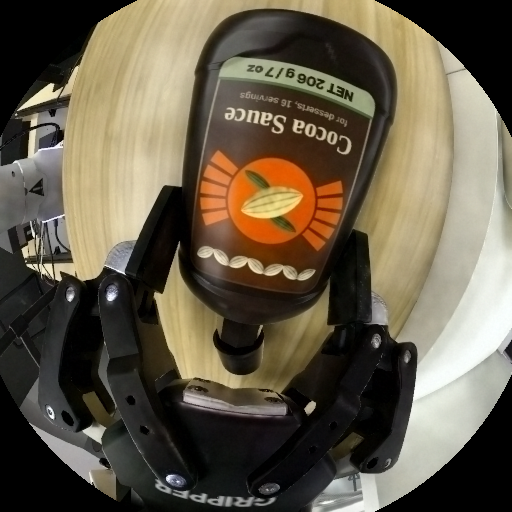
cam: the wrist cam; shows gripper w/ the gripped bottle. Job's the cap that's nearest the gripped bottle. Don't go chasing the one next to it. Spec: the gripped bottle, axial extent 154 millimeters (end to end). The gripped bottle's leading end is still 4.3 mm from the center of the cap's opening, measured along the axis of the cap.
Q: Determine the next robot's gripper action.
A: Tilt the gripped bottle's tail end 14° to the left and 5° away from the viewer, pivoting on its leading end. Then slide it straight in.
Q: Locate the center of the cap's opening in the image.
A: [238, 335]
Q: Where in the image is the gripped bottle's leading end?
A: [238, 330]
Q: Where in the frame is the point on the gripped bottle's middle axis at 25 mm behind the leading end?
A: [245, 300]
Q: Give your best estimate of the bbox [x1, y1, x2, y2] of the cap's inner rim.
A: [215, 320, 260, 352]
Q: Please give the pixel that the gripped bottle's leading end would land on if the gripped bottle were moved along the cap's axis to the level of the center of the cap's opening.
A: [238, 335]
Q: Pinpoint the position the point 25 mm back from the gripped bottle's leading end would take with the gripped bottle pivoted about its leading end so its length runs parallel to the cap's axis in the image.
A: [233, 297]
